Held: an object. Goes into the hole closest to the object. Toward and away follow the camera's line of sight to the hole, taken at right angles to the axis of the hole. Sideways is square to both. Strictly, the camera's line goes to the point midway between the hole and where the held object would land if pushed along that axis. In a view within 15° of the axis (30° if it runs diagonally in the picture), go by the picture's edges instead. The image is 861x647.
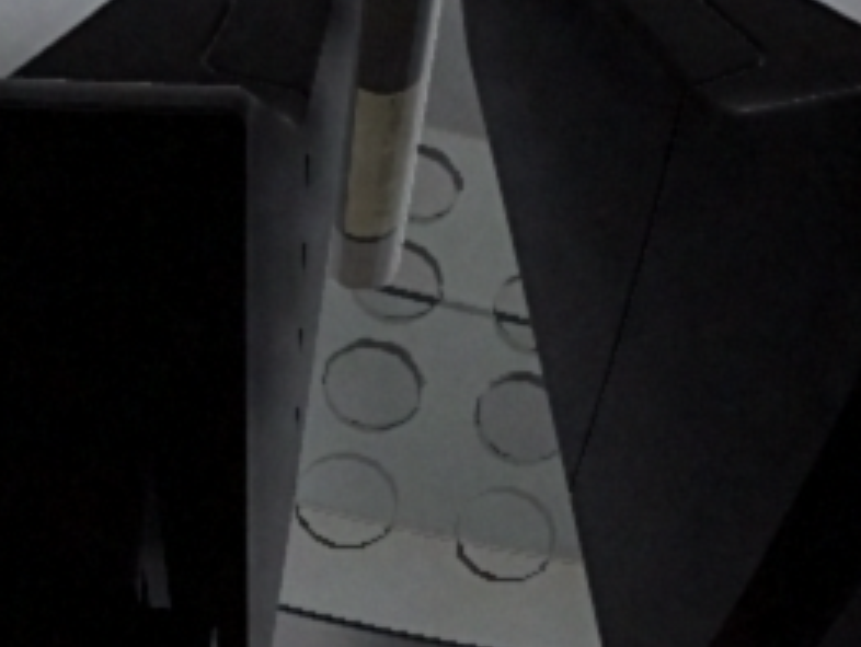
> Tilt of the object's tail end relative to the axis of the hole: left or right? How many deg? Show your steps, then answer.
Leading end at (360, 261)
30 mm back along its center line: (376, 124)
If it were straight, that would be at (409, 126)
The difference has a component of 31.4 px left
At about 9.33 px/mm, that's 31.4 / 9.33 = 3.4 mm
Its tail end leans asin(3.4 / 30) = 7° that way, so its leading end points right
Answer: Left, 7°
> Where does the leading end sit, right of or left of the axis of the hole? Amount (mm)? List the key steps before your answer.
Leading end at (360, 261), hole at (397, 277)
Gap along the axis ≈ 1.9 mm
Pushed straight in, it lands at (357, 268)
Its miss has a component of 40.1 px left
Scale that way ≈ 7.93 px/mm
Offset = 40.1 / 7.93 = 5.1 mm
Answer: Left, 5.1 mm
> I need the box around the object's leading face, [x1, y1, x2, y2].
[322, 230, 398, 294]
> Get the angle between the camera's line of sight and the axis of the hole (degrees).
31°
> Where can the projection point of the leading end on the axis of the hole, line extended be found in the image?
(400, 270)
